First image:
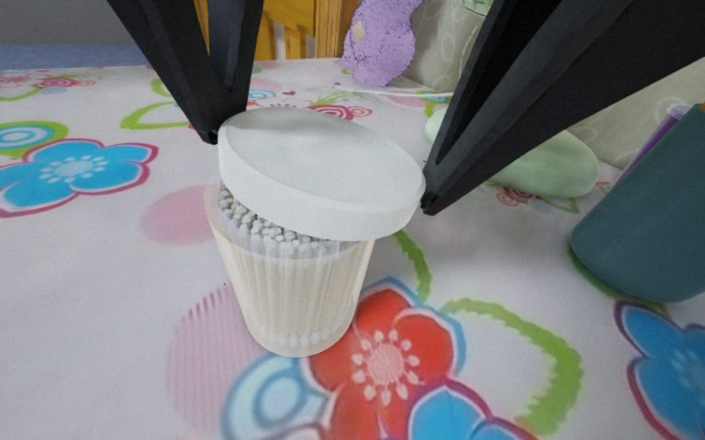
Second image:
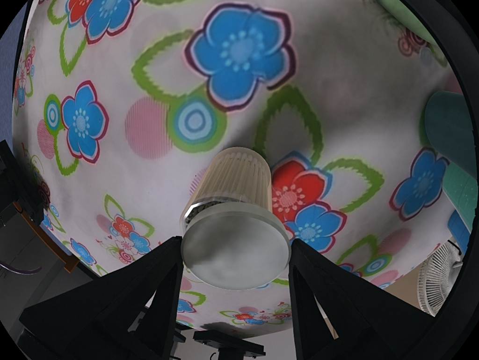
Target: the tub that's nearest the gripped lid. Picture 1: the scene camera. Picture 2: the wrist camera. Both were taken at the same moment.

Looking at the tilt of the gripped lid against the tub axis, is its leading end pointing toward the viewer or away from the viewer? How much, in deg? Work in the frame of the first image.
toward, 5°

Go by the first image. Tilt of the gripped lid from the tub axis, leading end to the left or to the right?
left

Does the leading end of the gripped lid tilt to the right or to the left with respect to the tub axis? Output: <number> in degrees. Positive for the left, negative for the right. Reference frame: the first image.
+8

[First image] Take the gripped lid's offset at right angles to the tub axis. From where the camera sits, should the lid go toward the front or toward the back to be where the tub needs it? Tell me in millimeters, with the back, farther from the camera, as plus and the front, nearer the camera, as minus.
+2 mm
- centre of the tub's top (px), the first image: (300, 186)
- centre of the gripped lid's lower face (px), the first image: (325, 174)
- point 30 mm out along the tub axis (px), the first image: (300, 83)
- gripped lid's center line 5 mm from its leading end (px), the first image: (328, 158)
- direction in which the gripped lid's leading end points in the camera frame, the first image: [-0.27, 0.76, 0.60]
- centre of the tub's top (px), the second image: (224, 236)
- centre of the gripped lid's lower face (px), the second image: (236, 247)
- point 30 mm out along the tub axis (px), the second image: (213, 282)
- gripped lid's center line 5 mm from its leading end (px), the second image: (236, 254)
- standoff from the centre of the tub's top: 7 mm
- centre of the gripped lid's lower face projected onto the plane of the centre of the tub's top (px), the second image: (238, 238)
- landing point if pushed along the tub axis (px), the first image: (323, 192)
